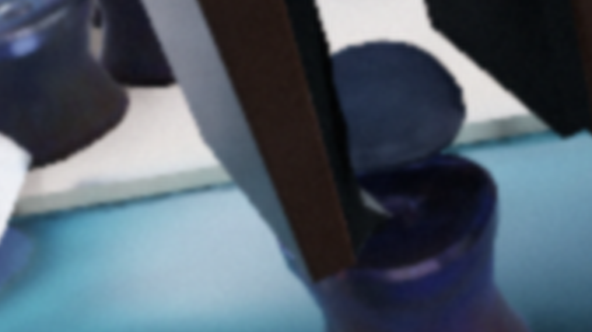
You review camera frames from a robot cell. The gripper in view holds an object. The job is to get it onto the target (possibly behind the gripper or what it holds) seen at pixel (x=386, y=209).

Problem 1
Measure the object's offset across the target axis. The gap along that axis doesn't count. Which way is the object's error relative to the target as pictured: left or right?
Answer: Right
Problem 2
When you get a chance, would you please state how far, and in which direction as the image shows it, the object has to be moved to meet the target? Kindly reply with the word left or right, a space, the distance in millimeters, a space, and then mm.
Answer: left 0.6 mm
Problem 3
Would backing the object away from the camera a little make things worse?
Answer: Yes
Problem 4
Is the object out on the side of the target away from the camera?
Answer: Yes
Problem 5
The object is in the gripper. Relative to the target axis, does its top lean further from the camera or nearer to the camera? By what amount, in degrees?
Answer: Nearer, 12 deg
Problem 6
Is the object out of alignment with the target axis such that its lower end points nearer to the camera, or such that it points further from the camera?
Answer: Further
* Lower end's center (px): [368, 111]
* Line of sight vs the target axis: 60 deg
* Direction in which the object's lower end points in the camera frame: [0.22, 0.84, 0.50]
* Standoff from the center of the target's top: 9.8 mm
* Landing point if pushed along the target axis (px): [389, 195]
